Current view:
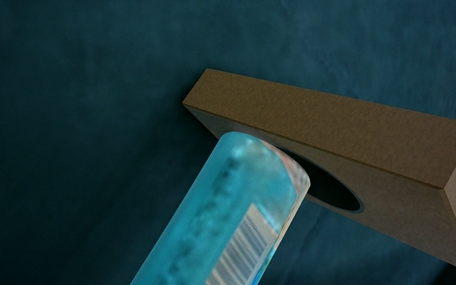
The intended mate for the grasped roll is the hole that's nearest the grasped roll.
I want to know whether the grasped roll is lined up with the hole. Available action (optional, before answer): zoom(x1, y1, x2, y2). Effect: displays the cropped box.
zoom(150, 5, 430, 285)
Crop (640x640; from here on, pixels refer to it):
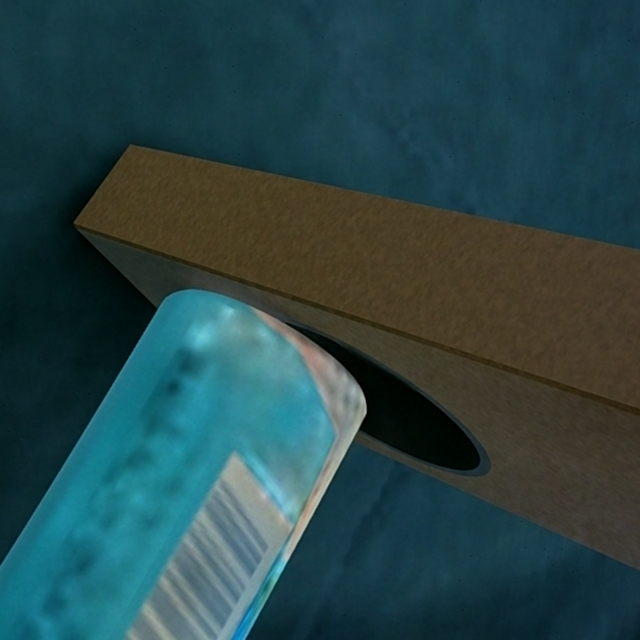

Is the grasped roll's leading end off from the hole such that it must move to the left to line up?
No

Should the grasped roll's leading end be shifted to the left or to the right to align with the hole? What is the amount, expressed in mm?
Right, 20 mm

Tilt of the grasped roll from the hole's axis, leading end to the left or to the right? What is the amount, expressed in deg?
Left, 3 deg

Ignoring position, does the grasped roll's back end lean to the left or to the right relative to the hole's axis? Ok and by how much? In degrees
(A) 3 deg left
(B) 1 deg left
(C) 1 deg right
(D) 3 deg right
D

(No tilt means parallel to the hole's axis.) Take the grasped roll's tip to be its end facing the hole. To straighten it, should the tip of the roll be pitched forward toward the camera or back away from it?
The tip should be pitched forward toward the camera.

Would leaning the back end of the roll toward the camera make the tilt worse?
Yes

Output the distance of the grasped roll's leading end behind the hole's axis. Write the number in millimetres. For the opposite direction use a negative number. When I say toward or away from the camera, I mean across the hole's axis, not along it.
-1
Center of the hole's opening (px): (359, 396)
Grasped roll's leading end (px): (269, 350)
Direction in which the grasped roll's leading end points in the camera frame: [0.51, -0.82, 0.25]
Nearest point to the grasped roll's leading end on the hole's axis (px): (354, 405)
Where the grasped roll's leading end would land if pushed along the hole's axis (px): (274, 341)
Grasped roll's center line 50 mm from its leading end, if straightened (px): (126, 570)
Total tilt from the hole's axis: 3 deg
